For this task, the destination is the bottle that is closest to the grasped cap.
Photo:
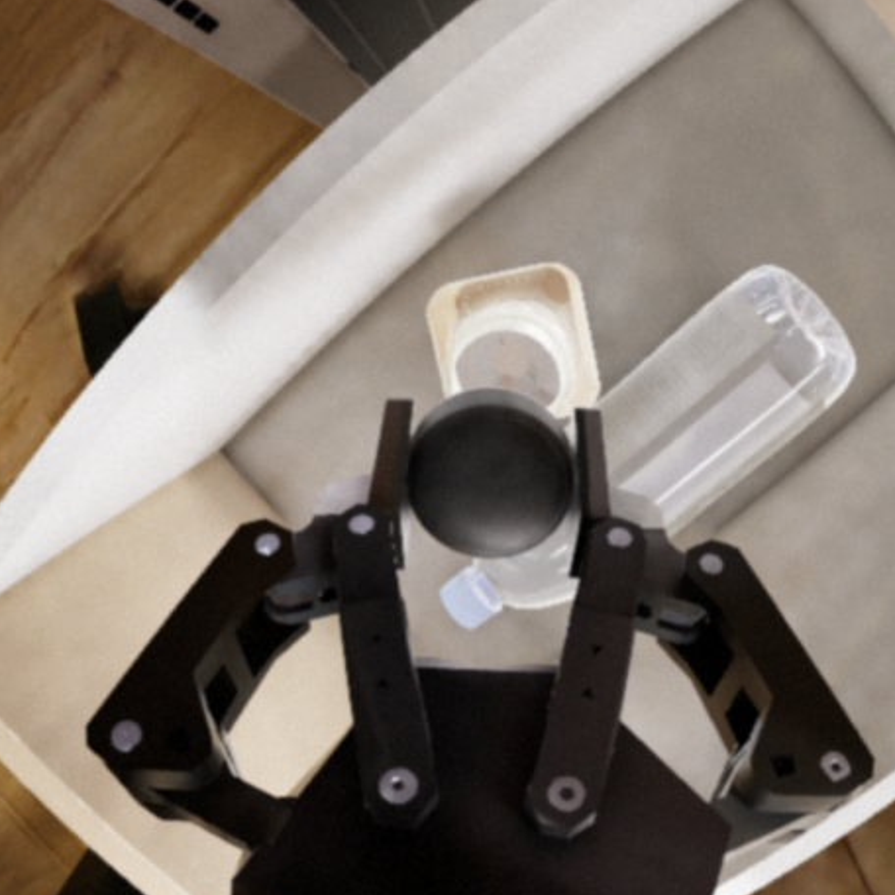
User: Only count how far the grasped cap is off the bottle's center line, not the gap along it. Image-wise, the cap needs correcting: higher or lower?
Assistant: Higher

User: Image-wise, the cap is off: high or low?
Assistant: Low

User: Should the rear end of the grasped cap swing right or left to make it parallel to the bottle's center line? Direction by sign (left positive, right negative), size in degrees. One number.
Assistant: +3

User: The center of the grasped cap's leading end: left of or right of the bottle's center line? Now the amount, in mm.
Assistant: left, 2.7 mm

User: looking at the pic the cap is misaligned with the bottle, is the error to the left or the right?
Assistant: to the left

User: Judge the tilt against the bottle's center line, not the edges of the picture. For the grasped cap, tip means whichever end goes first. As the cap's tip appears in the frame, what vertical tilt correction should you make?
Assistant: Tip tilted down

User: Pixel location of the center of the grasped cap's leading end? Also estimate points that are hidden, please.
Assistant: (490, 463)

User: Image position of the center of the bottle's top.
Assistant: (505, 385)

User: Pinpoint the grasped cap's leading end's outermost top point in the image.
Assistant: (489, 384)

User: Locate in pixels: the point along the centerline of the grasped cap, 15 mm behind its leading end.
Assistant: (489, 486)

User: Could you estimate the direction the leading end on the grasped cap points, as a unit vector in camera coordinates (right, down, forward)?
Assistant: [-0.01, -0.37, 0.93]

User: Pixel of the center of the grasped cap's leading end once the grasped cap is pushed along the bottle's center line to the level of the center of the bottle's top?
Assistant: (496, 437)

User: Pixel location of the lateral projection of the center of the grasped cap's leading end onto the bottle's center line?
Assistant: (501, 403)

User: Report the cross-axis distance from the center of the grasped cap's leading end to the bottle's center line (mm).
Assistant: 15.1 mm
